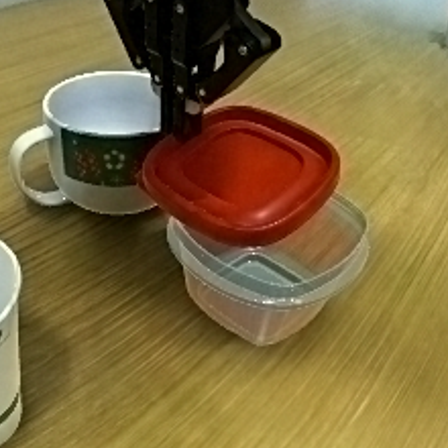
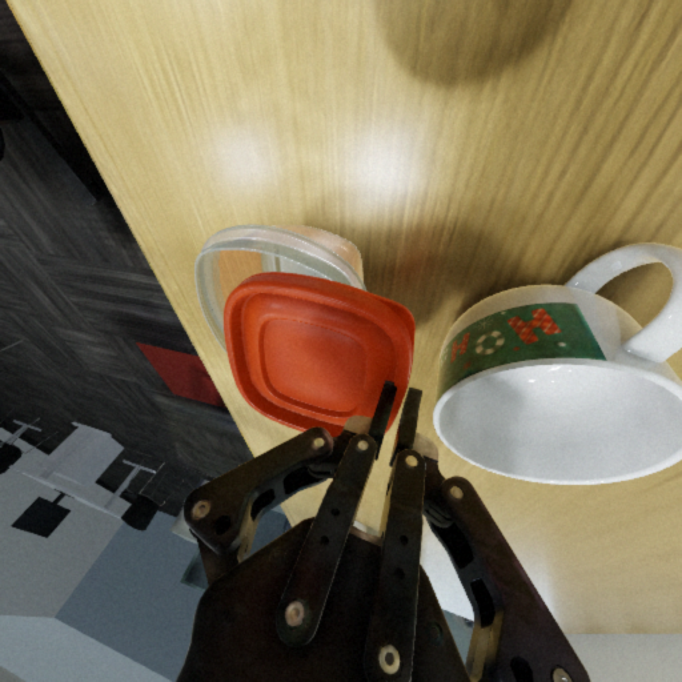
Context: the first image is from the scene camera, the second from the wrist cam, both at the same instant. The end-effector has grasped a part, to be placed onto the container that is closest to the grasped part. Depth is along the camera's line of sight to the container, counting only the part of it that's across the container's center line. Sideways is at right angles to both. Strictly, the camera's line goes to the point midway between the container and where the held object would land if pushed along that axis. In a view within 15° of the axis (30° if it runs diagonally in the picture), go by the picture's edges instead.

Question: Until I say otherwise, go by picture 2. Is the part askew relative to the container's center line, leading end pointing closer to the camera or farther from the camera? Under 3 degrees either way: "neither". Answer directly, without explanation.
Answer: Farther
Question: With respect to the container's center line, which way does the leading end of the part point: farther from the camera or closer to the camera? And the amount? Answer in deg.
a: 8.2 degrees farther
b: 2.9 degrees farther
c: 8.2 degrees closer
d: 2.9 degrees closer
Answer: a
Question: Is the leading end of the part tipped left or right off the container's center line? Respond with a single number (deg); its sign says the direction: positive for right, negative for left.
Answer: 4.7
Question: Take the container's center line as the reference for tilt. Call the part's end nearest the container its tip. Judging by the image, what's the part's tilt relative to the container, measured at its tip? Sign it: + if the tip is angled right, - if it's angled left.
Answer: 4.7°
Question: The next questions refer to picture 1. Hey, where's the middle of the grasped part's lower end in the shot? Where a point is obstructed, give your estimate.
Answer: (238, 174)
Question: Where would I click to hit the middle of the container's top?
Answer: (273, 216)
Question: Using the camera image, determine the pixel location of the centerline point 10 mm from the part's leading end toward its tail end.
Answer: (239, 162)
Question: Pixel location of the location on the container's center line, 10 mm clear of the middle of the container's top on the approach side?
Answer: (276, 203)
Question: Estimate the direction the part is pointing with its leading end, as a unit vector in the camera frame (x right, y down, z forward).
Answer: [0.07, 0.84, 0.55]
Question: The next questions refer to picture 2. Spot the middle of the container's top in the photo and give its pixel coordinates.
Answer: (275, 330)
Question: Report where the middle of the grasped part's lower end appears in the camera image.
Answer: (318, 362)
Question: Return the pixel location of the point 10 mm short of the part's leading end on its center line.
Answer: (312, 372)
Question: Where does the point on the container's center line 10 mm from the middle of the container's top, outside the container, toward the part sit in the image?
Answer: (268, 340)
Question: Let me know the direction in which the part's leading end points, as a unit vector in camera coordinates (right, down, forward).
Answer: [0.30, -0.54, 0.79]
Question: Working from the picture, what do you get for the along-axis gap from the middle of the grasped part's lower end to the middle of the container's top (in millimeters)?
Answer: 12.0
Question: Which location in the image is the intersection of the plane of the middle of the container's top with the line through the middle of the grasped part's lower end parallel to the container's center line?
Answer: (324, 349)
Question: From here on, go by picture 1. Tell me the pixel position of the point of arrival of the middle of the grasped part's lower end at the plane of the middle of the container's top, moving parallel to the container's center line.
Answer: (236, 189)
